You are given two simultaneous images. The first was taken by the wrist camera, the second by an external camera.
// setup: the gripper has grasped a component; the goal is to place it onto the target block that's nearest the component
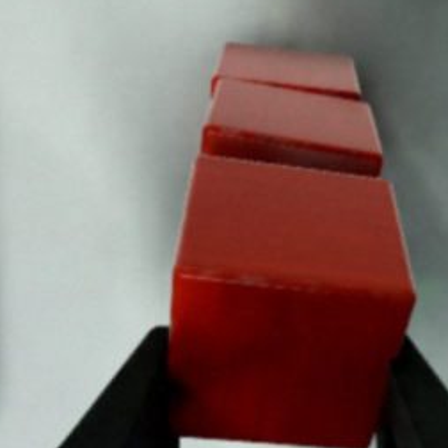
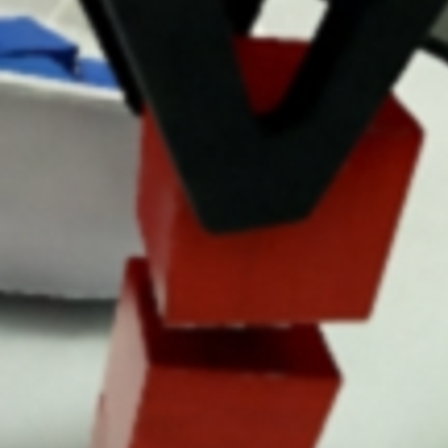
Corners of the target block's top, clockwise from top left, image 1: (202, 124), (386, 155), (349, 308), (185, 285)
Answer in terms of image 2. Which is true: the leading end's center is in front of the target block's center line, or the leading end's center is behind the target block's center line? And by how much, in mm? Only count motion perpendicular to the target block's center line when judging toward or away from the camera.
0 mm
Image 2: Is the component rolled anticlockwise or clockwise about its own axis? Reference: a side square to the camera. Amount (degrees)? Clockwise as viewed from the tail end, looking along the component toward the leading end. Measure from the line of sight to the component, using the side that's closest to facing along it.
Anticlockwise, 18°
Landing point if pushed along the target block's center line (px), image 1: (283, 223)
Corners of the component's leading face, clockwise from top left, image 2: (134, 214), (312, 216), (372, 325), (162, 330)
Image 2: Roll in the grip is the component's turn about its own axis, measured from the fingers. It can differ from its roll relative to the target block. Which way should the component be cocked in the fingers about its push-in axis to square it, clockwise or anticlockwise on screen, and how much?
anticlockwise, 8°
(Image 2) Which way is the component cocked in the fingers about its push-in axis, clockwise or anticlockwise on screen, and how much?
clockwise, 8°
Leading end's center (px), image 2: (246, 266)
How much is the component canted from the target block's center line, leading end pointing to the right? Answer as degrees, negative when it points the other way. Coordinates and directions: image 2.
6
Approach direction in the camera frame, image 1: [-0.05, -0.53, 0.84]
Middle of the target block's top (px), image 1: (281, 223)
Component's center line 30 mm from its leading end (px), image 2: (278, 82)
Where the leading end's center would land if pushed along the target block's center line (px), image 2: (232, 313)
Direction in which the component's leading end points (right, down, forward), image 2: [-0.12, 0.77, 0.63]
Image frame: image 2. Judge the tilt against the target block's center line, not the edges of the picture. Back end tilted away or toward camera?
toward
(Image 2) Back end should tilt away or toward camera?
away
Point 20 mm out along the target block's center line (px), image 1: (279, 279)
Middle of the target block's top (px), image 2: (231, 312)
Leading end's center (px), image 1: (282, 246)
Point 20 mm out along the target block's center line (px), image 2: (263, 204)
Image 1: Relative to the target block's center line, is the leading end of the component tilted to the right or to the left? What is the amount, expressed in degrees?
Left, 1°
